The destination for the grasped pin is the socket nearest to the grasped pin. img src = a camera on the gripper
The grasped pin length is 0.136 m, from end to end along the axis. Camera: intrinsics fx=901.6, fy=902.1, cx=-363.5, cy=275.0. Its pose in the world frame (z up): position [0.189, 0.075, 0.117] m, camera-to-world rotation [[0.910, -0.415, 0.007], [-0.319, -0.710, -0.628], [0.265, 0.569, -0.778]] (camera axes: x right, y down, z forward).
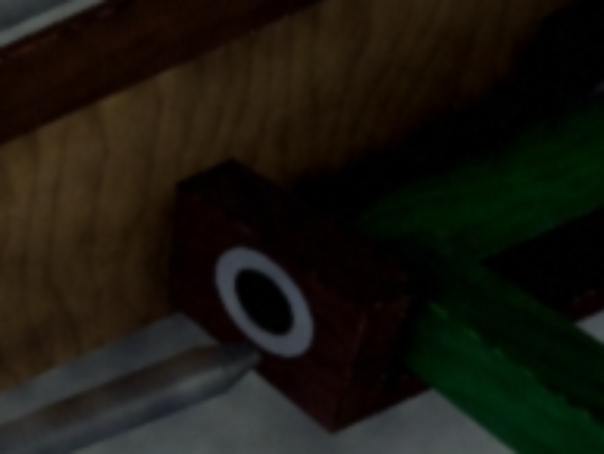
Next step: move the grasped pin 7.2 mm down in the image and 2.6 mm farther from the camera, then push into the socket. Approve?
No. That move goes the wrong way. Tilt the grasped pin's tail end 3° down in the image and 6° closer to the camera, pivoting on its leading end. Move the grasped pin 7.2 mm up in the image and 2.6 mm farther from the camera. Then push it straight in.
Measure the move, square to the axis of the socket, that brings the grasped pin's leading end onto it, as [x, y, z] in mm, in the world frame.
[0.1, 1.7, -7.4]
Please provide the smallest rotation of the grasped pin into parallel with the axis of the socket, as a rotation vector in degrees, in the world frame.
[0, 6, -4]
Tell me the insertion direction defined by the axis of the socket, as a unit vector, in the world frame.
[1.00, 0.00, 0.01]
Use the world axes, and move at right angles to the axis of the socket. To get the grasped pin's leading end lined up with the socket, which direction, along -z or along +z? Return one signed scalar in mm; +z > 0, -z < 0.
-7.4
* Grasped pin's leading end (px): (255, 352)
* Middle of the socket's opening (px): (262, 301)
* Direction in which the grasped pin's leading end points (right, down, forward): [0.91, -0.40, -0.12]
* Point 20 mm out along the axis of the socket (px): (160, 347)
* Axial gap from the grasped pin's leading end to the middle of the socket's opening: 7.8 mm
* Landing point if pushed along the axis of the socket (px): (296, 333)
